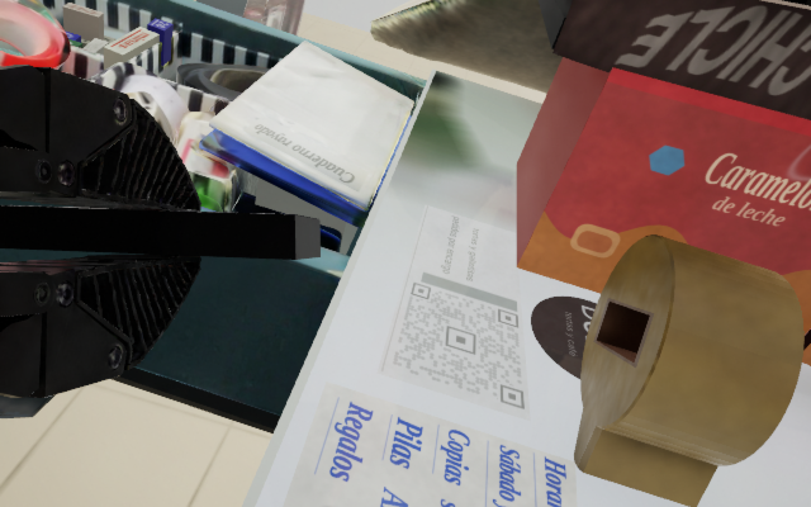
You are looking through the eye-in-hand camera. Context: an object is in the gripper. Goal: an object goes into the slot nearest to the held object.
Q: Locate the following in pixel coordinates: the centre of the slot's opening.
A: (620, 329)

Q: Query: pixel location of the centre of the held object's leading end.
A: (311, 237)

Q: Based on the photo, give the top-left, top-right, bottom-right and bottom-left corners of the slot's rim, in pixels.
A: (609, 301), (649, 315), (634, 363), (596, 340)

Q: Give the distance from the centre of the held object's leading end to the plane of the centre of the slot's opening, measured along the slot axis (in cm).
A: 9.39

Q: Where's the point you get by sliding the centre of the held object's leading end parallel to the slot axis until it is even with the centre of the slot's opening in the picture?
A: (616, 333)

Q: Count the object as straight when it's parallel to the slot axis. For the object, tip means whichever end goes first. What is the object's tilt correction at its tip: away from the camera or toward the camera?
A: The tip needs 4° away from the camera.

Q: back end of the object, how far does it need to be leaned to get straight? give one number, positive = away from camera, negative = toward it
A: -4°

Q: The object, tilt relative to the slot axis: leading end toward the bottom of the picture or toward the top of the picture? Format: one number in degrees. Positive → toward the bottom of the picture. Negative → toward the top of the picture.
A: -15

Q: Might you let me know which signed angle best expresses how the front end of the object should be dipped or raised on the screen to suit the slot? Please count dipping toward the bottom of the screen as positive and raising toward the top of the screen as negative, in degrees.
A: +15°
